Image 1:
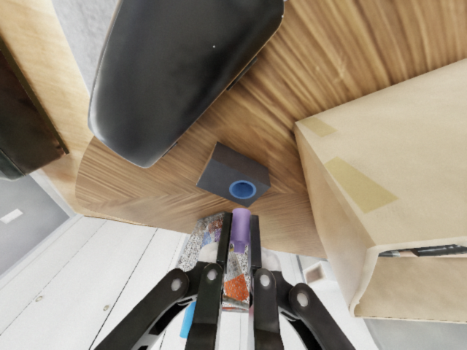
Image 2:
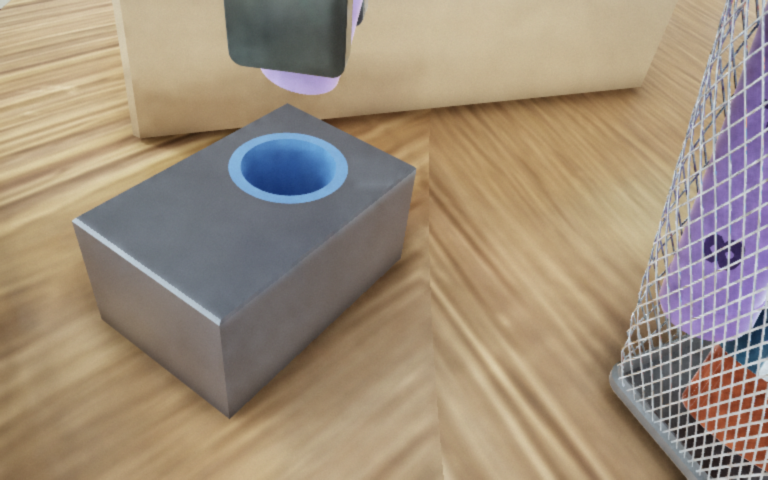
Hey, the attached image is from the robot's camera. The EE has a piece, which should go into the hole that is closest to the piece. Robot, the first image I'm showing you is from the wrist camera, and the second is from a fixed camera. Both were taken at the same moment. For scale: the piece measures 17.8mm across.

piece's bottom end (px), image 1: (241, 211)
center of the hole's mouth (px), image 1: (242, 190)
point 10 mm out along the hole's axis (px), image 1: (242, 197)
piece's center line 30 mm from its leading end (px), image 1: (239, 248)
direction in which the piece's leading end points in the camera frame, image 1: [0.10, -0.78, 0.62]
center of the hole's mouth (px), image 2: (289, 165)
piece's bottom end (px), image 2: (299, 72)
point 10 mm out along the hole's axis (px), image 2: (289, 129)
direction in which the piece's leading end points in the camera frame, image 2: [-0.29, 0.68, 0.68]
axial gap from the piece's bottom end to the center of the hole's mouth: 24.4 mm
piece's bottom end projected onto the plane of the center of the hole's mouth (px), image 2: (297, 166)
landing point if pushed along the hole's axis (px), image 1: (242, 191)
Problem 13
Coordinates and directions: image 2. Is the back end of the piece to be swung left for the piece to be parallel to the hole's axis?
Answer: yes
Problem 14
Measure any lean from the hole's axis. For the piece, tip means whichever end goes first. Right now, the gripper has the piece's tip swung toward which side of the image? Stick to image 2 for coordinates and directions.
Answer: Left
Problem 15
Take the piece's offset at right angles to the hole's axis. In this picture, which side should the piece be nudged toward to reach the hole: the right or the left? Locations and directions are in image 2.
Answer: It should be nudged toward the left.
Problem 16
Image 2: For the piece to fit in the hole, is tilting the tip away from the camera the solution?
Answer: No
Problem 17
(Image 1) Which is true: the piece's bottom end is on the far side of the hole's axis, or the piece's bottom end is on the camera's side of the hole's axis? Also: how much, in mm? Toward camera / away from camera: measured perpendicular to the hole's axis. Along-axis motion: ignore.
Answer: far side, 2.0 mm
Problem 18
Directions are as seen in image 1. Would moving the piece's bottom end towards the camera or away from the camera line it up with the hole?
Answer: towards
